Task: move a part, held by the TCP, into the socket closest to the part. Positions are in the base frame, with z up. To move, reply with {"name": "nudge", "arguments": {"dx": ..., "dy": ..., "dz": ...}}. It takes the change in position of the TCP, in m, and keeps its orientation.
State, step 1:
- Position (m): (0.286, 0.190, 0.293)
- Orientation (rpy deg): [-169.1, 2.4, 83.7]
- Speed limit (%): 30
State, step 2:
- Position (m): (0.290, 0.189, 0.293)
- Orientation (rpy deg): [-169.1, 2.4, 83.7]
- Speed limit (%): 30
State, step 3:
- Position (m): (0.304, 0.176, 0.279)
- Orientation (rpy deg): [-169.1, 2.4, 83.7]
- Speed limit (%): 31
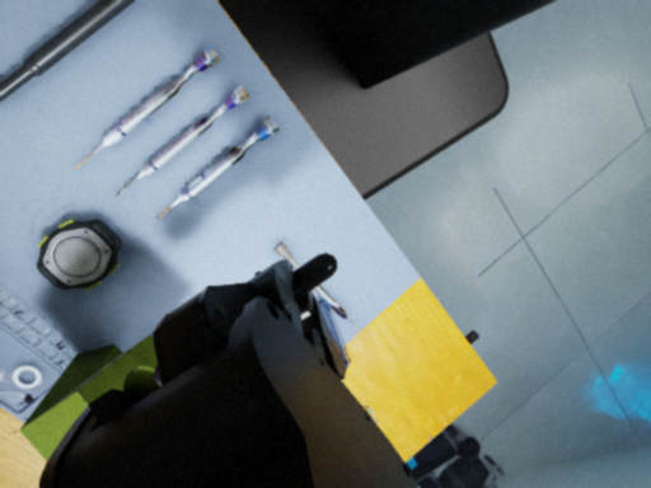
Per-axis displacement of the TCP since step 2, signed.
(0.014, -0.013, -0.014)
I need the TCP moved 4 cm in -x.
{"name": "nudge", "arguments": {"dx": -0.040, "dy": 0.000, "dz": 0.000}}
